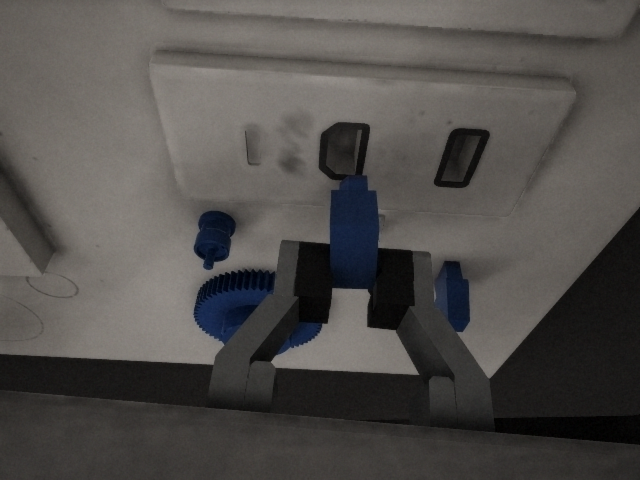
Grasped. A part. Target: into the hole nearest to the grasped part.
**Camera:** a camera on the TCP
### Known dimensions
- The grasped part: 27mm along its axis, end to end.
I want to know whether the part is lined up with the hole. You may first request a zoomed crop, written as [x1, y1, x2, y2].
[230, 70, 480, 320]
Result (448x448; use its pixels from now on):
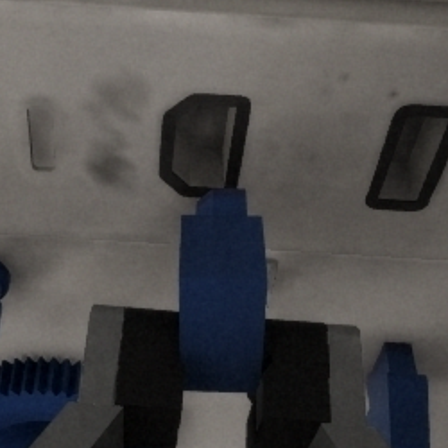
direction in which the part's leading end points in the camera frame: [0.05, -0.62, 0.79]
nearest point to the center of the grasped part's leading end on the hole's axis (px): (202, 208)
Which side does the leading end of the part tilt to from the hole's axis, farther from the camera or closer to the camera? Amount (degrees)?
13 deg farther
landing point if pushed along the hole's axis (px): (218, 176)
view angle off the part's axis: 33 deg
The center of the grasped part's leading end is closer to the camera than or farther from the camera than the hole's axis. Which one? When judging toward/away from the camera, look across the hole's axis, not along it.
farther
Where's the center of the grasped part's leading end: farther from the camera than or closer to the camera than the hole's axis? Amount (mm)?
6.2 mm farther
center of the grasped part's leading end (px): (220, 234)
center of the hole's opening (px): (202, 149)
